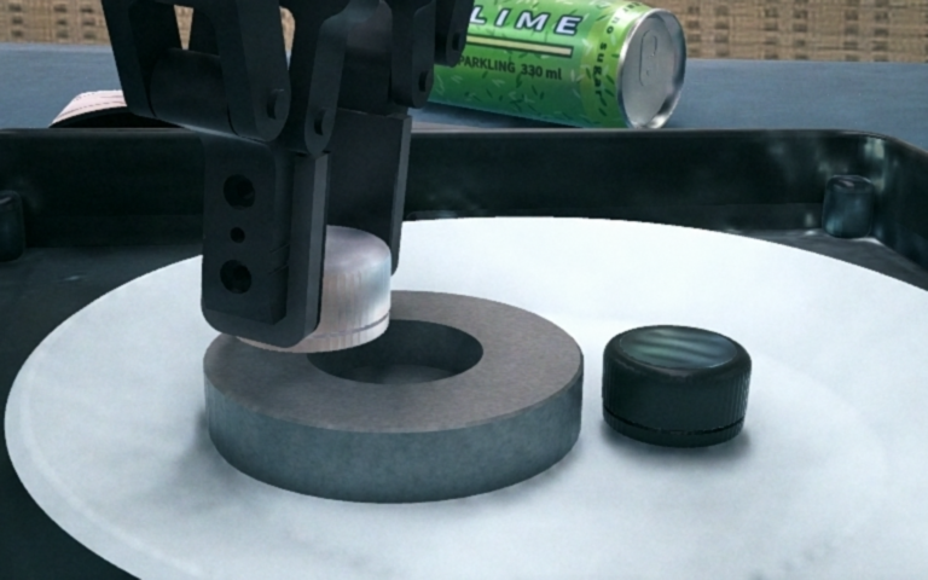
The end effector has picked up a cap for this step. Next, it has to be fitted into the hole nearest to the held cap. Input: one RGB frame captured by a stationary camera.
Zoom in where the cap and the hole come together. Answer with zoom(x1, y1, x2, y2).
zoom(10, 30, 560, 580)
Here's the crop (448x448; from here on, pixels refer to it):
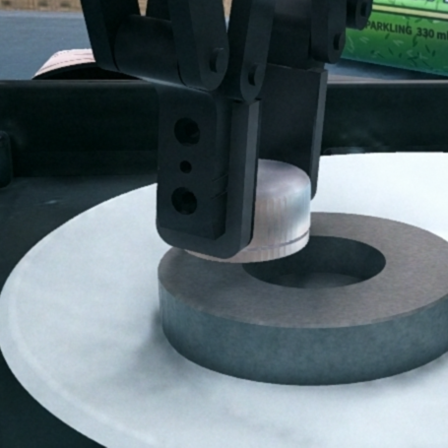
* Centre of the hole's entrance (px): (314, 260)
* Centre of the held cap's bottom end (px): (244, 239)
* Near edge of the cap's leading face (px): (243, 263)
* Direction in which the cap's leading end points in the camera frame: [-0.01, 0.95, 0.32]
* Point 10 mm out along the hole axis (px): (313, 222)
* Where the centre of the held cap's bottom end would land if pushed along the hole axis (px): (245, 250)
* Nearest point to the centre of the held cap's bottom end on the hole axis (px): (314, 249)

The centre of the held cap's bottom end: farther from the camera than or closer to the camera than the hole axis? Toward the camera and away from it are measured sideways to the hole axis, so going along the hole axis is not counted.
Farther

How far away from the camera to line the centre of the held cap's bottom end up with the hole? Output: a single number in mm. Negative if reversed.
-7.6
